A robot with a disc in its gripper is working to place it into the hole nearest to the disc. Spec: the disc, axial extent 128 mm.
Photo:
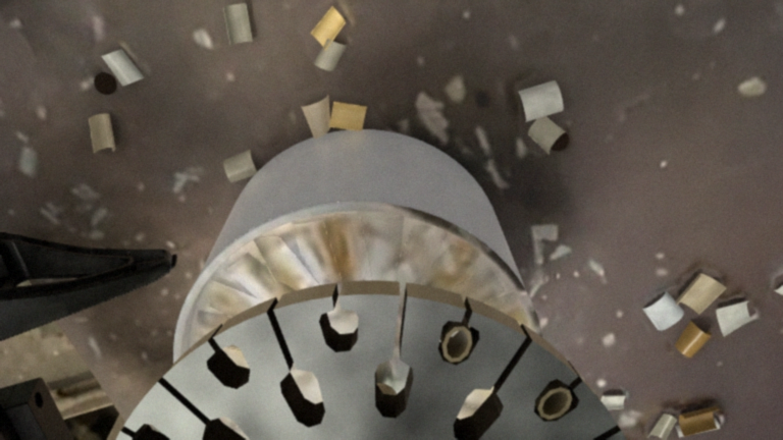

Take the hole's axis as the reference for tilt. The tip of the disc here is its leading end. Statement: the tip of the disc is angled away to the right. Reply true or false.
true
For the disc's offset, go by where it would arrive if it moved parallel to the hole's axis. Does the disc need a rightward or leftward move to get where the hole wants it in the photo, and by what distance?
Leftward, 7.3 mm
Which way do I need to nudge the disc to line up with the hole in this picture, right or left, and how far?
Left, 7.3 mm
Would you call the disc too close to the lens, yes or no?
No
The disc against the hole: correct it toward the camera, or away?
toward the camera
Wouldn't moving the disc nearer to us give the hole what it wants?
Yes
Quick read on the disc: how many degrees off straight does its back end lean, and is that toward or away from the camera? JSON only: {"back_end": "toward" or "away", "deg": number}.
{"back_end": "toward", "deg": 15}
